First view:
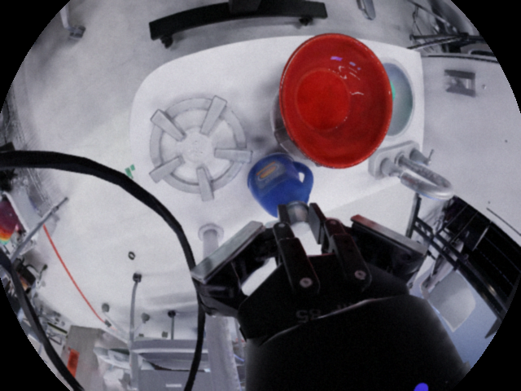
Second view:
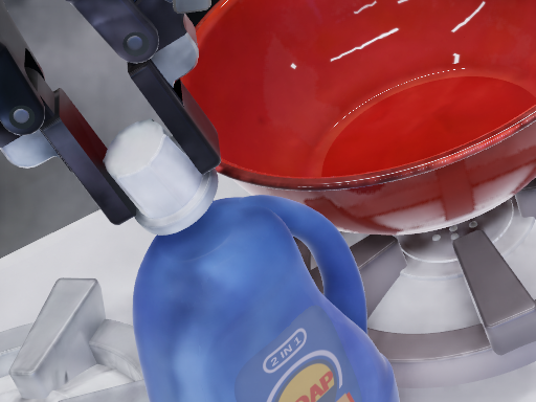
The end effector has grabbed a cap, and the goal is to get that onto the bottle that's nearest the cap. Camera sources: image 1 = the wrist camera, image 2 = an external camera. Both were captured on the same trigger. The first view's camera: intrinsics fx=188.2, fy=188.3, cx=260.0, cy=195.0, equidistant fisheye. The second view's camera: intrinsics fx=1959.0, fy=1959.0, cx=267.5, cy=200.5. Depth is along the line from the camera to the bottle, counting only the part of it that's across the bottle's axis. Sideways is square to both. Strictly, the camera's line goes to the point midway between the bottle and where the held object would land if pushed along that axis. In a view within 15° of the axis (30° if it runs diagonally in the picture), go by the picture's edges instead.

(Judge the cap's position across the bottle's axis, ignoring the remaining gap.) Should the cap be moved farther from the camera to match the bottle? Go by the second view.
No
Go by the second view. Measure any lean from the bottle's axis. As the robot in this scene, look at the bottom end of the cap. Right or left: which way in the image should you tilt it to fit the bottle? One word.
left
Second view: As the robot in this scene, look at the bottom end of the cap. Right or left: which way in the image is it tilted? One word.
right
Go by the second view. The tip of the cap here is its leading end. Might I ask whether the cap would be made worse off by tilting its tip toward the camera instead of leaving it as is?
No
